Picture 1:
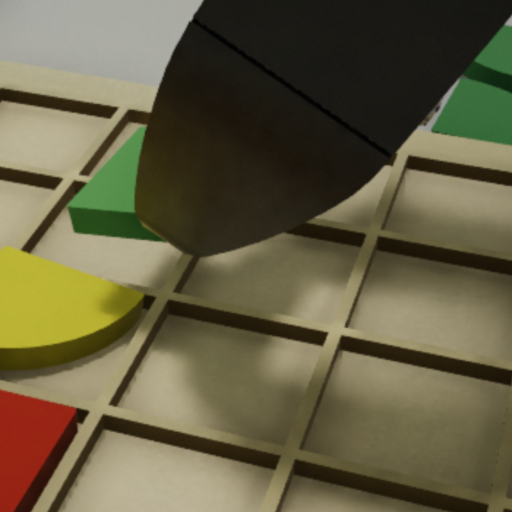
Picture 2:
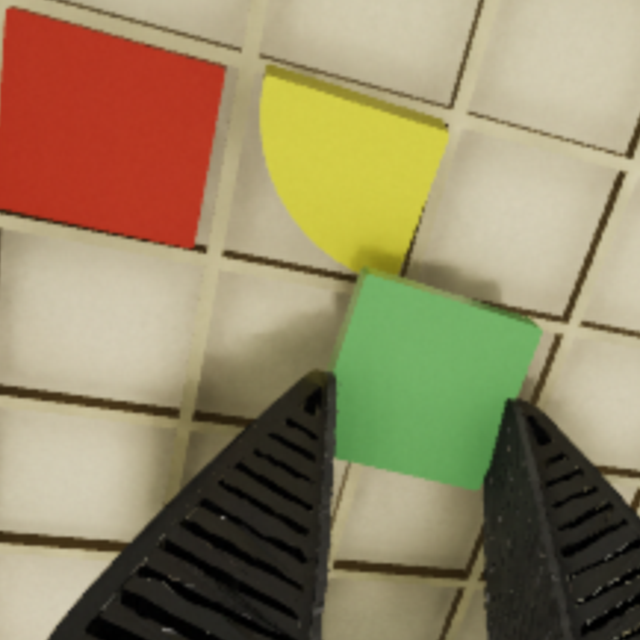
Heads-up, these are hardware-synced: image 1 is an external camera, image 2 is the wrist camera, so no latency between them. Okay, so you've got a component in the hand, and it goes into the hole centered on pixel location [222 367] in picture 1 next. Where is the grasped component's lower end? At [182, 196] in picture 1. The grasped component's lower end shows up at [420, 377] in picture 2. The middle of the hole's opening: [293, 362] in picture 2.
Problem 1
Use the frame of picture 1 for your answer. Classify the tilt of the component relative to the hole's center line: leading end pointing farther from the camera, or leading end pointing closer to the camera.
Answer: closer
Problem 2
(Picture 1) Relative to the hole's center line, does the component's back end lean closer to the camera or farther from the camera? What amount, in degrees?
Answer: 3° farther
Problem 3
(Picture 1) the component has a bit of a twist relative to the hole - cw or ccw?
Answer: cw
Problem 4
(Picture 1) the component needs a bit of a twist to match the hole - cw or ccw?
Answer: ccw
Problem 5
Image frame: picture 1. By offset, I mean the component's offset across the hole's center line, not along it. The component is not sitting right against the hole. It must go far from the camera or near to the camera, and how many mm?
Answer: Near to the camera, by 18 mm.
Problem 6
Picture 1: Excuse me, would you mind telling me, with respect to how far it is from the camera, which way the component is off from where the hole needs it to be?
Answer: Too far from the camera
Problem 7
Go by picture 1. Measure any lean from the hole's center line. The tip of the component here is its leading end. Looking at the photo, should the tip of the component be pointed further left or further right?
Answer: It should be pointed further left.
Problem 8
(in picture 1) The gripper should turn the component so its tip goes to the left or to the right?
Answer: So the tip goes to the left.
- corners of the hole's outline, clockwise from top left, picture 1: [167, 298], [330, 332], [285, 446], [106, 405]
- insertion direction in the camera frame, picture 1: [0.00, 0.80, 0.60]
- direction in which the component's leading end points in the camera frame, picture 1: [0.17, 0.82, 0.55]
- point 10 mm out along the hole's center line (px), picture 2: [295, 393]
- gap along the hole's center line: 20 mm
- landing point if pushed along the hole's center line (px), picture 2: [401, 315]
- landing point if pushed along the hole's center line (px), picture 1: [182, 297]
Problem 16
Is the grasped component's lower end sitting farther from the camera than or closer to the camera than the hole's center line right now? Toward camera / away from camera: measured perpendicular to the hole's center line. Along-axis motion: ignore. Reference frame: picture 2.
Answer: closer
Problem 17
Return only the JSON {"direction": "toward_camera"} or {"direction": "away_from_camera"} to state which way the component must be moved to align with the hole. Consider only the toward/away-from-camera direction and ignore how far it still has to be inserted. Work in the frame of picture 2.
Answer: {"direction": "away_from_camera"}
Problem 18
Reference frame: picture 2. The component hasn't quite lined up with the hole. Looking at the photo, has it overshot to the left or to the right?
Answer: It has overshot to the right.
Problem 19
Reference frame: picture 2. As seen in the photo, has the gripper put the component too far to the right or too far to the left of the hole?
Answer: It has put it too far to the right.
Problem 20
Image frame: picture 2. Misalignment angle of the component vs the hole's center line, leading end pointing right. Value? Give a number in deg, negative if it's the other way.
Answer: -3
